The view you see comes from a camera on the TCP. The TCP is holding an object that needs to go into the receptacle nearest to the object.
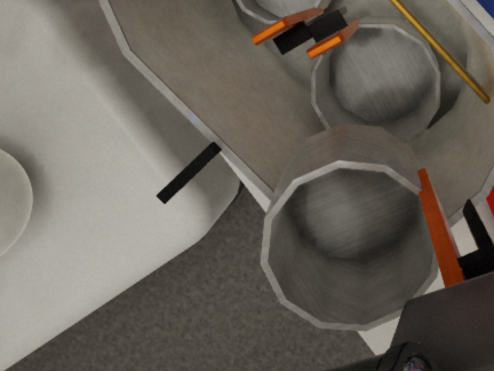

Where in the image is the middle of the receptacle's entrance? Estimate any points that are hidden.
(375, 88)

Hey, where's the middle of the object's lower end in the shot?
(353, 193)

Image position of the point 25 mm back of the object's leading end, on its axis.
(353, 228)

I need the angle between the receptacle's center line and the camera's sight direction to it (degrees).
12 deg

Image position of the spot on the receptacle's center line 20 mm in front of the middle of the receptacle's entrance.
(372, 98)

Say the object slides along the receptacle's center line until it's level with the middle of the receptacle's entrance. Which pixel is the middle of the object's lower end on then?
(369, 132)

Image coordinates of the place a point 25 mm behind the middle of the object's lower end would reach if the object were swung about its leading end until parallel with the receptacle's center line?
(344, 229)

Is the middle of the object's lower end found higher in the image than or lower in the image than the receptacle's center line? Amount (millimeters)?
Lower, 20.2 mm

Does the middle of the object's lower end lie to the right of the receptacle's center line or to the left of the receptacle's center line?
Left

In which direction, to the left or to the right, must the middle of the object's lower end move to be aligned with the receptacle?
Right

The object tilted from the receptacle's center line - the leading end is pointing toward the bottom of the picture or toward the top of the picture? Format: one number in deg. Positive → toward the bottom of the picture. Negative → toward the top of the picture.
1

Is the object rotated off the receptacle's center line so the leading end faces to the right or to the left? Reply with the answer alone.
Left

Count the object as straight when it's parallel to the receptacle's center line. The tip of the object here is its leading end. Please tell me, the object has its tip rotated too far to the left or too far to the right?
Too far to the left.
